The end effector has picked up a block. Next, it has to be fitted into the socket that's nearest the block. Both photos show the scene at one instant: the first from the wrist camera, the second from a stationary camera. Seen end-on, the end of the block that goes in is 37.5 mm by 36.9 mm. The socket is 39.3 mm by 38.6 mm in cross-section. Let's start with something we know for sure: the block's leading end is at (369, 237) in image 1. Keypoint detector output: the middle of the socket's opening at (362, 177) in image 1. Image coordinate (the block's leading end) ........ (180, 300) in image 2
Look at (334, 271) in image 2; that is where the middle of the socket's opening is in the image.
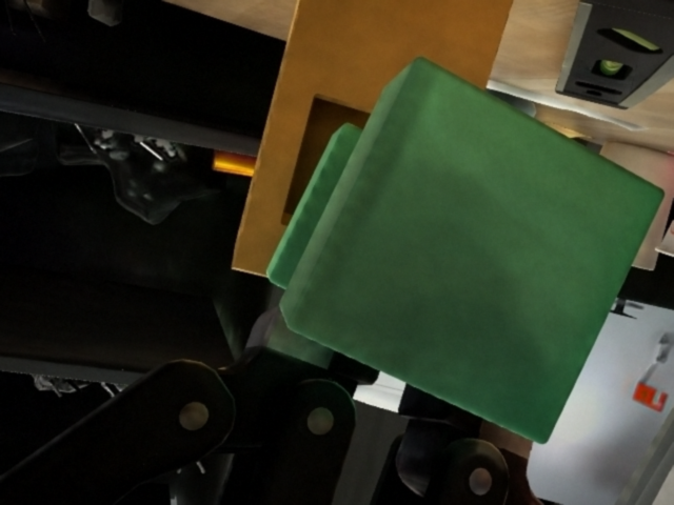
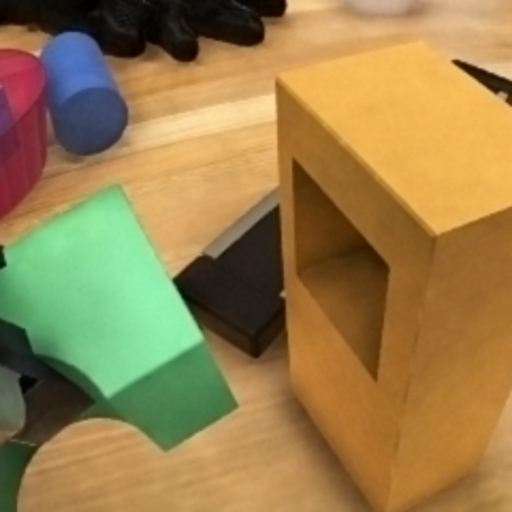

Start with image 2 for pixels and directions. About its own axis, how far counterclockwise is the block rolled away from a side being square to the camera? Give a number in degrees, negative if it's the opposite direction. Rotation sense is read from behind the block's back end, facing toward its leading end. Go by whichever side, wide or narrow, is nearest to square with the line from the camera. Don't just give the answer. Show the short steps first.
Across its leading end, its midline runs from (143, 232) to (225, 378)
Square to the camera, that would run from (135, 215) to (227, 384)
So it's rolled about 30° counterclockwise
Answer: 30
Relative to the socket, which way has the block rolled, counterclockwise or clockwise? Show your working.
Across its leading end, its midline runs from (143, 232) to (225, 378)
Matched to the socket, that would run from (148, 243) to (220, 369)
So it's rolled about 12° clockwise
Answer: Clockwise
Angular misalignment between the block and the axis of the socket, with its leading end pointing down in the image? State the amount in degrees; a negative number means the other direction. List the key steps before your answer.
Leading end at (180, 300)
20 mm back along its center line: (91, 352)
If it were straight, that would be at (85, 342)
The difference has a component of 11.7 px down in the image
At about 5.28 px/mm, that's 11.7 / 5.28 = 2.2 mm
Its back end leans asin(2.2 / 20) = 6° that way, so its leading end points up in the image
Answer: -6
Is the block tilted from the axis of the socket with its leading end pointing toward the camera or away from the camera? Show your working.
If it were straight, the block would be seen about 83° from end-on
It's seen about 89° from end-on
Its back end leans 89 - 83 = 6° away from the camera, so its leading end points toward the camera
Answer: Toward
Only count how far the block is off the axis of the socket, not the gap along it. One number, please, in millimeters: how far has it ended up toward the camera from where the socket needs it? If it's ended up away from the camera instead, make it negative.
+9.3 mm
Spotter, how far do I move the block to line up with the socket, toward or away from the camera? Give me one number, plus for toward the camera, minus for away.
-9.3 mm
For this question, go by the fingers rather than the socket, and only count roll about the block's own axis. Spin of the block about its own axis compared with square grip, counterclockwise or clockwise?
Clockwise
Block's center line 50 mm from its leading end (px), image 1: (431, 247)
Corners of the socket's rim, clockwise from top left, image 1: (314, 92), (445, 130), (406, 256), (279, 224)
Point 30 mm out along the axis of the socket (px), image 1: (382, 189)
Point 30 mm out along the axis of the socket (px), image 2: (210, 324)
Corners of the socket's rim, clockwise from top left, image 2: (292, 155), (390, 266), (376, 383), (295, 275)
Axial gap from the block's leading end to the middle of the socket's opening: 35.2 mm
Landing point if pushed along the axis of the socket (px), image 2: (337, 236)
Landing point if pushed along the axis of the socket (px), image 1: (348, 214)
